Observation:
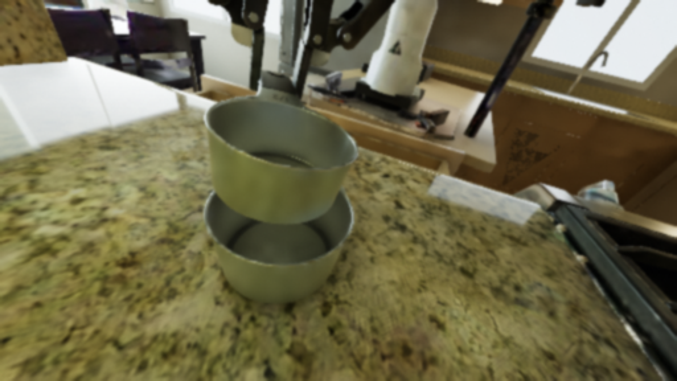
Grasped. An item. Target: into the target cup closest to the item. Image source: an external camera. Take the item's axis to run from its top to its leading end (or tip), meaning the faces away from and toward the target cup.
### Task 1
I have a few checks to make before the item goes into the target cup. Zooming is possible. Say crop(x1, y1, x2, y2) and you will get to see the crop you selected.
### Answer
crop(120, 20, 410, 310)
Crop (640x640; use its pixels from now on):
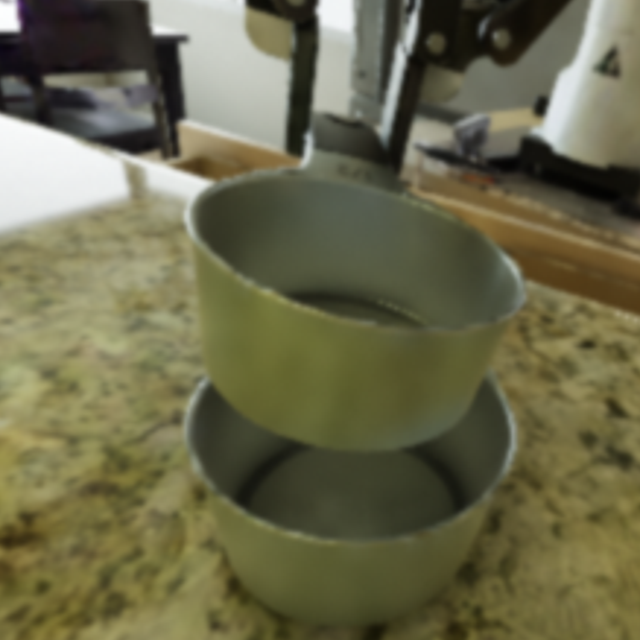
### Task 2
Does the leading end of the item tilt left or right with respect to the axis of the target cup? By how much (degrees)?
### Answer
Left, 6°
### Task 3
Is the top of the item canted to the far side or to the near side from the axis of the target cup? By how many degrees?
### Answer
0°
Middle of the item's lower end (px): (348, 361)
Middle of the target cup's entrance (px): (364, 409)
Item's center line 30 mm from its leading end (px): (370, 256)
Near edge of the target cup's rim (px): (358, 539)
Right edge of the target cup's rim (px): (510, 416)
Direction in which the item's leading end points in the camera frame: [-0.30, 0.78, 0.55]
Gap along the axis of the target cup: 15.1 mm
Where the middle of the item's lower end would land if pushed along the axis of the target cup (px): (346, 406)
